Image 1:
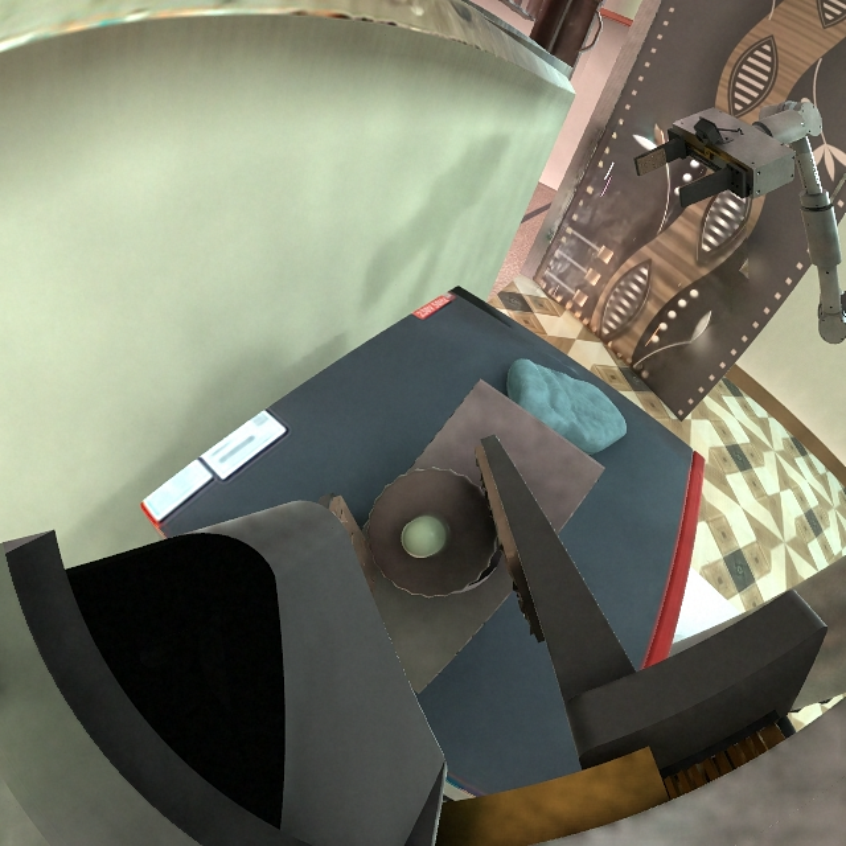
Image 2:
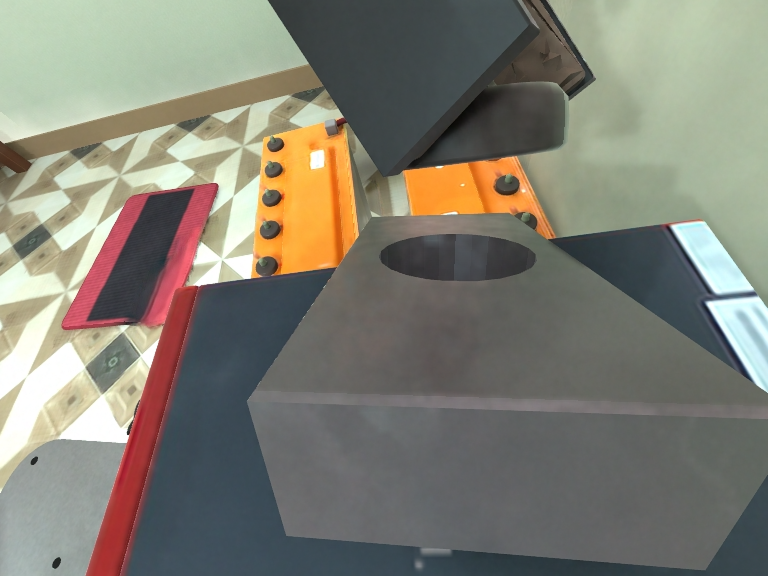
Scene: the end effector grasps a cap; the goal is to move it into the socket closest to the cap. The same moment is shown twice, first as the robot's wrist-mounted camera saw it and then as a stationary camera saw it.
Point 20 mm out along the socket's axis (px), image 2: [457, 164]

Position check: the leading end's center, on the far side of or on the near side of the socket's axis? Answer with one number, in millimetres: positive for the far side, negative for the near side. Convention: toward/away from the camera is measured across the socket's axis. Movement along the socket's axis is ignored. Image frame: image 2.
-2

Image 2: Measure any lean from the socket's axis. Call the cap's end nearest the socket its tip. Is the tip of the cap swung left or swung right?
It's swung right.

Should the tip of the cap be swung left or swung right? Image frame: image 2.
It should be swung left.
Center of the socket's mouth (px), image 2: [454, 252]
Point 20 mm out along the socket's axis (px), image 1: [436, 540]
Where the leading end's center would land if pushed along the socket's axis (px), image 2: [463, 254]
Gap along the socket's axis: 21 mm
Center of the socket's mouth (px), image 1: [448, 539]

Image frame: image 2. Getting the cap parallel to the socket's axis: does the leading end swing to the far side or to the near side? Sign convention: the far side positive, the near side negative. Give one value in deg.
1
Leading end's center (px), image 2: [468, 160]

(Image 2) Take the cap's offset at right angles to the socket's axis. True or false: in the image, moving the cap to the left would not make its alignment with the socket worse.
True

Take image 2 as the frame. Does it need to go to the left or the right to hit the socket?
left
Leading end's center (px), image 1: [435, 530]
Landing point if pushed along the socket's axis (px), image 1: [447, 530]
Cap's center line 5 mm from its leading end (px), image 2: [468, 134]
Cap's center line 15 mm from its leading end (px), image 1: [425, 535]

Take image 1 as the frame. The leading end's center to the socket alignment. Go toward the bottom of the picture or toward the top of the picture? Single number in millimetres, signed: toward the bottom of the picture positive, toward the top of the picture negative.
3
